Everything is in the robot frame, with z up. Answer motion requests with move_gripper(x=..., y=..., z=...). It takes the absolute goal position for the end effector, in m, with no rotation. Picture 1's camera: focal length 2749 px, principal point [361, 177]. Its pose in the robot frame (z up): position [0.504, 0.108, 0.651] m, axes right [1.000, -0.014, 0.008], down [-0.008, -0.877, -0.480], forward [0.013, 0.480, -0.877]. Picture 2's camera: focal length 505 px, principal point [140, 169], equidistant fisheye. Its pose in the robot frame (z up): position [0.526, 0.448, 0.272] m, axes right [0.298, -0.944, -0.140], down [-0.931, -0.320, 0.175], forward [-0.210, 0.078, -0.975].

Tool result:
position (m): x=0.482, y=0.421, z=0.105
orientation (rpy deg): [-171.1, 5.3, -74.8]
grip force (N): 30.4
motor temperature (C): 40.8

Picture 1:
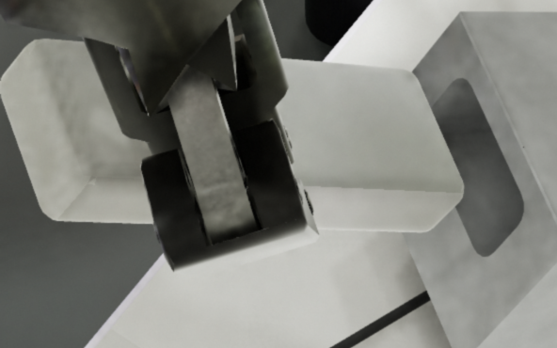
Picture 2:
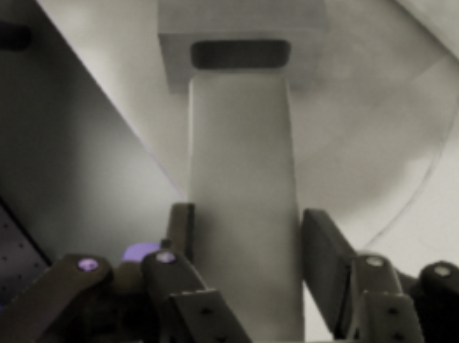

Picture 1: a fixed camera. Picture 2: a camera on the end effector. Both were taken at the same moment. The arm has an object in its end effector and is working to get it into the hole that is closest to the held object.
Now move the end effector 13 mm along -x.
move_gripper(x=0.469, y=0.421, z=0.105)
